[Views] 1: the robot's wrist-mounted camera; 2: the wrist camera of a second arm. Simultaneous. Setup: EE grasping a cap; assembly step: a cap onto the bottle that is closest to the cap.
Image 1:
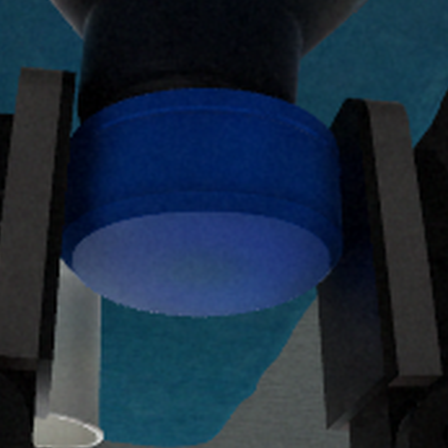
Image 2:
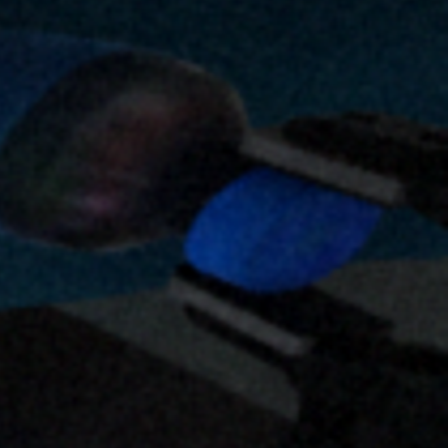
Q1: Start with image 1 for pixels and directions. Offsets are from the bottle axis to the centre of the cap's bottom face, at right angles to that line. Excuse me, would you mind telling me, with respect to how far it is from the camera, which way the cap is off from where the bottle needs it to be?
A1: Too far from the camera

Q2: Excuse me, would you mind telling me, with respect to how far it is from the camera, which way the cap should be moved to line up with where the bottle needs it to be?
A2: Nearer the camera

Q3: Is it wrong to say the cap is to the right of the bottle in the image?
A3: No

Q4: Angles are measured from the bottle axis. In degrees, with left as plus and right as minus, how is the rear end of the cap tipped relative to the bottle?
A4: -5°

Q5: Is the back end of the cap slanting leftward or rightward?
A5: It slants rightward.

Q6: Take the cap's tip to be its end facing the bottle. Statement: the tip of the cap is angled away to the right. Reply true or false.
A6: false
